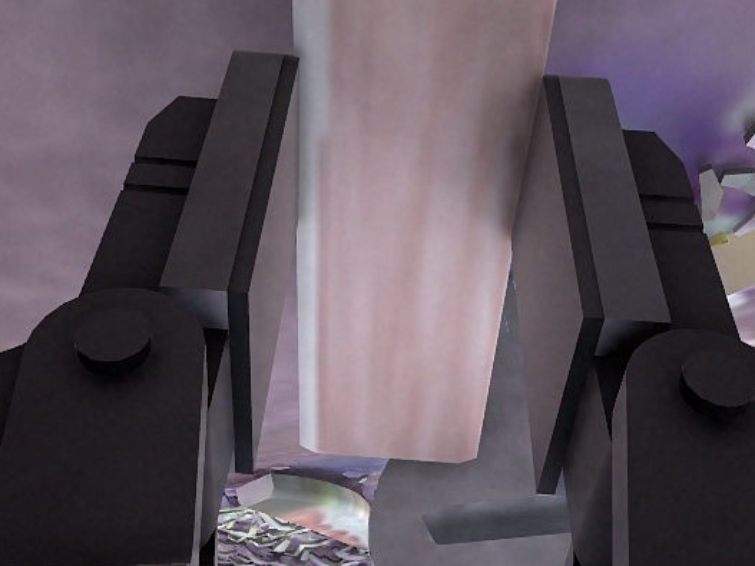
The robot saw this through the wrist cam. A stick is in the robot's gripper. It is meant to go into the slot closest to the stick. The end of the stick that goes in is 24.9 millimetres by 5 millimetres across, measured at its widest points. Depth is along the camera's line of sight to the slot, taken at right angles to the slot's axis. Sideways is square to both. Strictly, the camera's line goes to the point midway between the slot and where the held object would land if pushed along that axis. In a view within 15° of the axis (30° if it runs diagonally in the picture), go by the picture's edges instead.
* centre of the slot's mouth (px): (506, 518)
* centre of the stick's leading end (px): (388, 443)
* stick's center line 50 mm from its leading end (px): (410, 169)
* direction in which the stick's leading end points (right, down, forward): [-0.05, 0.74, 0.67]
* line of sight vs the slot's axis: 21°
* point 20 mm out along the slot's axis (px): (488, 465)
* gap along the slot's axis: 17 mm
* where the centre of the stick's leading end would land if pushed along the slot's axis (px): (412, 490)
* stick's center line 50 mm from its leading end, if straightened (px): (286, 242)
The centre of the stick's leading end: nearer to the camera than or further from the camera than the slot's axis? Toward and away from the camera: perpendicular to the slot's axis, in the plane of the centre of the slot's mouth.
further
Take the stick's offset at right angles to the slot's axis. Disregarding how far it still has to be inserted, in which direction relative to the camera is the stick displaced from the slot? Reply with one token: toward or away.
away
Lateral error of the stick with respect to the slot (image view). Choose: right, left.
Left
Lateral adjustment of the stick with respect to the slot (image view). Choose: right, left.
Right
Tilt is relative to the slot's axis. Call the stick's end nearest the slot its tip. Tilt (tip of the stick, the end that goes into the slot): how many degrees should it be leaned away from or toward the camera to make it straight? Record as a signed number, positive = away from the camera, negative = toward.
6°
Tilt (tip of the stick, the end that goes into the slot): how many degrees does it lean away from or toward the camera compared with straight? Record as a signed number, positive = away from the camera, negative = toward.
-6°
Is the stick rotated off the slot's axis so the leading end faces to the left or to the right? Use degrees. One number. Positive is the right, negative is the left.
-18
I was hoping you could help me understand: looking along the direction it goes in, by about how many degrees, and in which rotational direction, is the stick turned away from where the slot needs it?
3° clockwise
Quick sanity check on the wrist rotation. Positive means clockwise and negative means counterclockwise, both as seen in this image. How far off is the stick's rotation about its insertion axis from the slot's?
3°
